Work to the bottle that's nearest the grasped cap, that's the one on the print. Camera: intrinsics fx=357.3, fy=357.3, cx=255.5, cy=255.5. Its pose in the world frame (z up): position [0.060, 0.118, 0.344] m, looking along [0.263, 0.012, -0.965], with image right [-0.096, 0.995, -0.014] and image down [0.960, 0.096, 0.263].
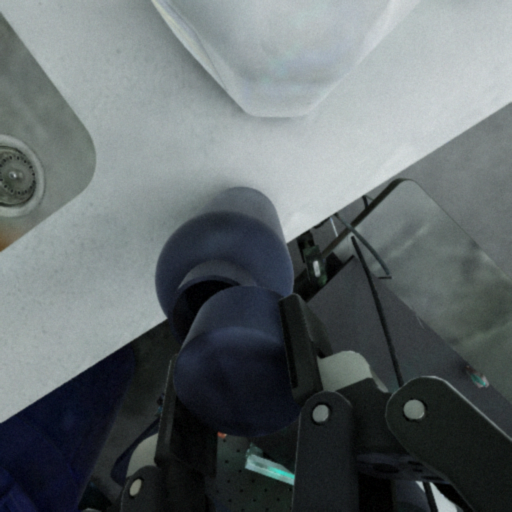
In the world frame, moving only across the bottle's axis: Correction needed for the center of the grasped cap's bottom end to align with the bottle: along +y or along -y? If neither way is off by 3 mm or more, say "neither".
-y

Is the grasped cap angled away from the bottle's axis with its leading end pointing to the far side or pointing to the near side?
Near side

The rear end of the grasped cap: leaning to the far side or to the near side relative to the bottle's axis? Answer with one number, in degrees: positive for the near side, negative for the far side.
-8

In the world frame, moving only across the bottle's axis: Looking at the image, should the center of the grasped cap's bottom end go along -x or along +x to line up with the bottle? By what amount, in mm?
0.6 mm -x

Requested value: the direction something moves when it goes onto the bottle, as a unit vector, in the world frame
[0.00, 0.00, -1.00]

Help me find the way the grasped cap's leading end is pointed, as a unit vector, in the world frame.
[-0.13, 0.07, -0.99]

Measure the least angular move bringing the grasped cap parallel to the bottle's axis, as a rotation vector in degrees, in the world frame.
[-4, -8, 0]

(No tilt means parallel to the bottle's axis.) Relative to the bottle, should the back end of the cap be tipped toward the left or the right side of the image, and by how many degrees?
Toward the right side, 3 degrees

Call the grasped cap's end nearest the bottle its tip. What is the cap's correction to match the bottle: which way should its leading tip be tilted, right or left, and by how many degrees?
Left, 3 degrees
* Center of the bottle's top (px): (213, 318)
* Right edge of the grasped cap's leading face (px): (306, 346)
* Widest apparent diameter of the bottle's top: 92 px
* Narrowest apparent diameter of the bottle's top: 83 px
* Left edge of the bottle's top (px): (167, 310)
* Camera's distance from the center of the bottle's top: 14.5 cm
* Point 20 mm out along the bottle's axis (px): (205, 343)
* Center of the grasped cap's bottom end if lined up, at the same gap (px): (210, 329)
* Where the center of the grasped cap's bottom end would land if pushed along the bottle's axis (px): (251, 323)
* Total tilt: 9°
